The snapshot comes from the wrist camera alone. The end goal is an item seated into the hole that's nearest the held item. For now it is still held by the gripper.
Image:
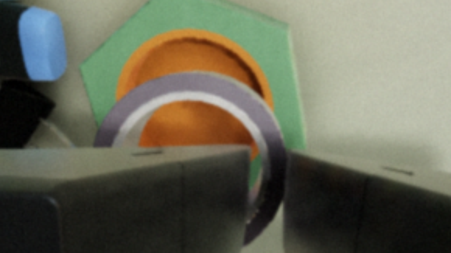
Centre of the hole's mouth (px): [194, 108]
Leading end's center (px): [200, 155]
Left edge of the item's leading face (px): [114, 156]
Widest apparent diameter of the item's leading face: 171 px
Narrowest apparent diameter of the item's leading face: 163 px
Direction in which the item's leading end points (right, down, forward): [-0.07, -0.17, 0.98]
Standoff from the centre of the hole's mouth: 37.5 mm
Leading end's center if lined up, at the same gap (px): [157, 155]
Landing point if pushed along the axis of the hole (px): [227, 108]
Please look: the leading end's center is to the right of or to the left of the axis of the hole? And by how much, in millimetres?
9.4 mm right
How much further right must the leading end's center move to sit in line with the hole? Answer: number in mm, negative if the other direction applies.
-9.4
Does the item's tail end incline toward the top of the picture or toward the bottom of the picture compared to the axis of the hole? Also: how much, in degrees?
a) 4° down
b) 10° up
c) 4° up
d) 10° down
b
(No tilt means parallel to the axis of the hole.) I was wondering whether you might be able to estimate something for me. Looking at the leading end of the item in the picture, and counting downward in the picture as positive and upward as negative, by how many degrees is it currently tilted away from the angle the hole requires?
+10°
